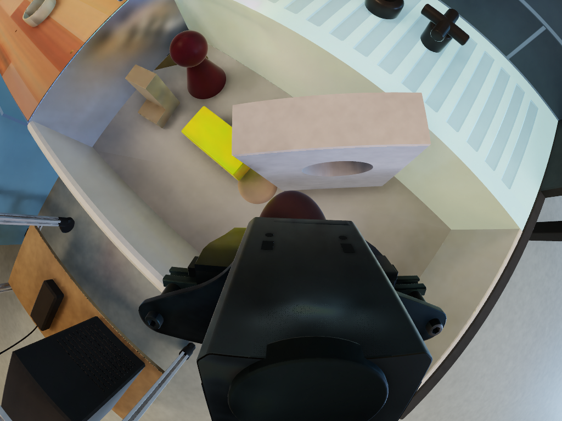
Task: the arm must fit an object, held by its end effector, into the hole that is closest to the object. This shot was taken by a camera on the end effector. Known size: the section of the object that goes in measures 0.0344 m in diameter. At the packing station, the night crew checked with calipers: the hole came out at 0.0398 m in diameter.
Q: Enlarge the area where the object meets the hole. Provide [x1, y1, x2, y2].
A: [130, 10, 440, 320]
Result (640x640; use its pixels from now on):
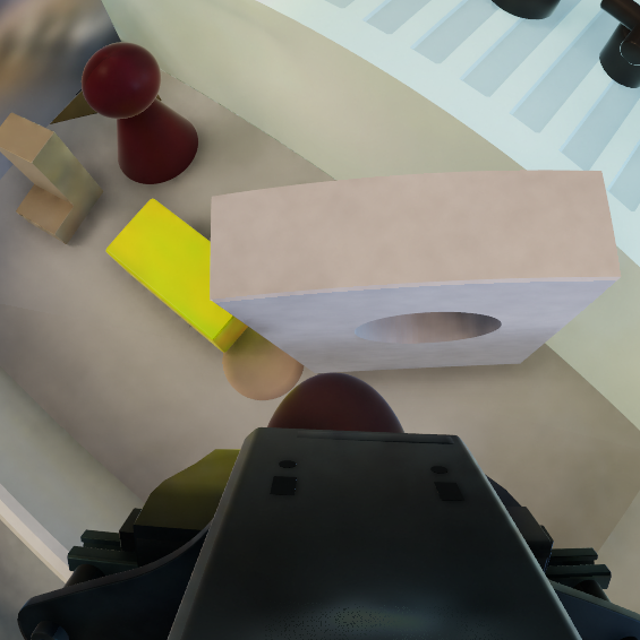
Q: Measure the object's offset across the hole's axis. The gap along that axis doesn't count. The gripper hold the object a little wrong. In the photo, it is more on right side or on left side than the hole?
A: Left side
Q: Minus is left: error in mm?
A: -25.5 mm
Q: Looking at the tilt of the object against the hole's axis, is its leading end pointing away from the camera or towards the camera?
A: Away
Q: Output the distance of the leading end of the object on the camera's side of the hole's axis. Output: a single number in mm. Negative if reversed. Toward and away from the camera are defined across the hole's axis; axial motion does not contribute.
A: 11.9
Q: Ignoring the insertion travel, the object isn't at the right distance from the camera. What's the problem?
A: It's too close to the camera.
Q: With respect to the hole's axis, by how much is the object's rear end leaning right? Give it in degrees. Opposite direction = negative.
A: 1.5
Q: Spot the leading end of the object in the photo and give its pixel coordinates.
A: [331, 376]
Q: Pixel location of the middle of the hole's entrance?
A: [428, 329]
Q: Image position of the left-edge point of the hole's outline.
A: [354, 332]
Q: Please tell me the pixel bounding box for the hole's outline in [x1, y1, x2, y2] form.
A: [354, 311, 501, 343]
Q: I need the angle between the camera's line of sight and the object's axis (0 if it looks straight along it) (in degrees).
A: 67.6
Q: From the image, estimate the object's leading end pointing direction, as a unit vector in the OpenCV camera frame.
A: [-0.02, -0.95, 0.32]
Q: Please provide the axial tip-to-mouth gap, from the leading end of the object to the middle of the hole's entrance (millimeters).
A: 13.2
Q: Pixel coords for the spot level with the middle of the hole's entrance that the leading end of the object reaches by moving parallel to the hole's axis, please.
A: [329, 324]
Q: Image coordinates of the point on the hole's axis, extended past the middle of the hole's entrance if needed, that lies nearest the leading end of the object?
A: [431, 378]
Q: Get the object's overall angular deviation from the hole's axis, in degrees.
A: 14.9
